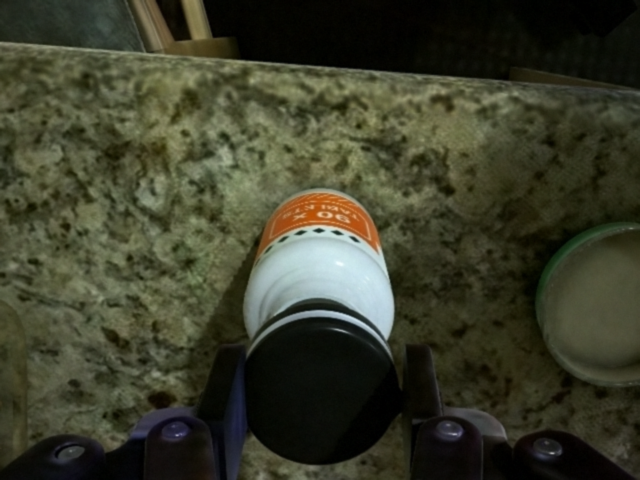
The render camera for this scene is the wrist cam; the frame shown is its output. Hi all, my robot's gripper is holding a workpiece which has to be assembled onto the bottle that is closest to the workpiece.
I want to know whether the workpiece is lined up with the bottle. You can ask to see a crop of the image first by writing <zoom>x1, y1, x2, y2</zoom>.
<zoom>270, 210, 540, 480</zoom>
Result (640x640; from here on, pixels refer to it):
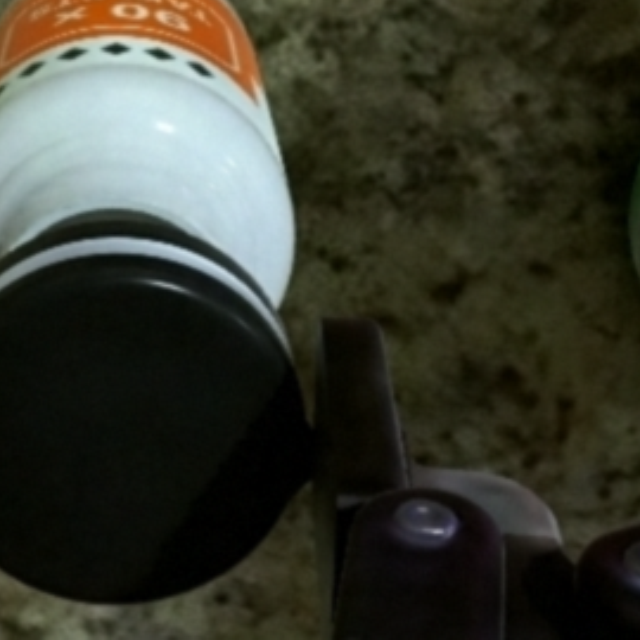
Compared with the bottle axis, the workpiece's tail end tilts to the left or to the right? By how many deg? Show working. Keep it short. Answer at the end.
Leading end at (115, 384)
10 mm back along its center line: (116, 427)
If it were straight, that would be at (114, 428)
The difference has a component of 1.8 px to the right
At about 9.35 px/mm, that's 1.8 / 9.35 = 0.2 mm
Its tail end leans asin(0.2 / 10) = 1° that way, so its leading end points to the left
Answer: Right, 1 degree
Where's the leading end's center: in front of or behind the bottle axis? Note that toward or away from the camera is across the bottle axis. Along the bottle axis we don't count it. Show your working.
Leading end at (115, 384), bottle at (113, 316)
Gap along the axis ≈ 22.9 mm
Pushed straight on, it lands at (117, 299)
Its miss has a component of 17.1 px toward the viewer
Scale that way ≈ 7.26 px/mm
Offset = 17.1 / 7.26 = 2.4 mm
Answer: In front
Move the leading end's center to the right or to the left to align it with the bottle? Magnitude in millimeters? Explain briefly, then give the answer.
Leading end at (115, 384), bottle at (113, 316)
Gap along the axis ≈ 22.9 mm
Pushed straight on, it lands at (117, 299)
Its miss has a component of 3.0 px to the right
Scale that way ≈ 7.92 px/mm
Offset = 3.0 / 7.92 = 0.4 mm
Answer: Left, 0.4 mm
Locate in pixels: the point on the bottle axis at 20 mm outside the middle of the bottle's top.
(112, 391)
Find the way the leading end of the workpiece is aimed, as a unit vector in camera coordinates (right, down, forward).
[-0.01, -0.28, 0.96]
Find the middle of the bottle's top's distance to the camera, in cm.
21.0 cm
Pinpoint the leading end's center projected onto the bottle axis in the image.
(111, 403)
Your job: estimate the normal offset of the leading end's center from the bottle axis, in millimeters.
2.4 mm
